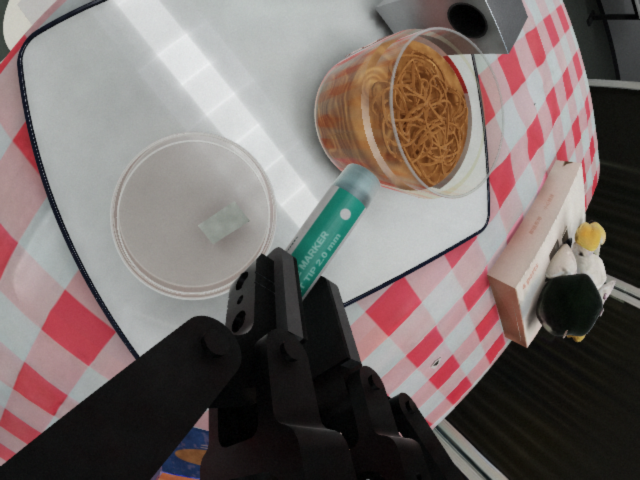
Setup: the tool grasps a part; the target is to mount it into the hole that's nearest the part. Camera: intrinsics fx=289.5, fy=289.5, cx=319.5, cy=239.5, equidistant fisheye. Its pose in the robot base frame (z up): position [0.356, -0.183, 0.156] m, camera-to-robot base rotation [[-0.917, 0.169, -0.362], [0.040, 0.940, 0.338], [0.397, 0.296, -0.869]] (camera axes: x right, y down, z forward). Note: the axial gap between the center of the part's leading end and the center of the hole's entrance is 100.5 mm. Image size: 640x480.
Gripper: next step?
Swing the part's back end 4° away from the camera, pivoting on its leading end. Shift the part 4.4 mm left and 6.7 mm toward the camera. Then guide it straight in.

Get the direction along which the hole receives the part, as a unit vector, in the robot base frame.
[-0.67, -0.74, 0.00]

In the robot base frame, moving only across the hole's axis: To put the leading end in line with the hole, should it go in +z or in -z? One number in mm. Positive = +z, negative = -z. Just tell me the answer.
3.8

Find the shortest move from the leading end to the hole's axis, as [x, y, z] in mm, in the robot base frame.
[5.2, -4.8, 3.8]

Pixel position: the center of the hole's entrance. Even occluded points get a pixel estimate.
[467, 20]

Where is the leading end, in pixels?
[365, 174]

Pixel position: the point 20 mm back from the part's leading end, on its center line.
[336, 215]

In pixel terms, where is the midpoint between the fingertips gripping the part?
[291, 294]

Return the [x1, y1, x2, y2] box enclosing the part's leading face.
[349, 161, 382, 186]

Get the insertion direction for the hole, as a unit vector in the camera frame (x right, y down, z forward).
[0.59, -0.81, -0.01]

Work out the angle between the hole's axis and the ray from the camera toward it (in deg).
38

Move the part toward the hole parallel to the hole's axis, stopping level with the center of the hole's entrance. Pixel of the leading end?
[468, 33]

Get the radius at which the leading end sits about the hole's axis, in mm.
8.0

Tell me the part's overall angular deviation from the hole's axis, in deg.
4
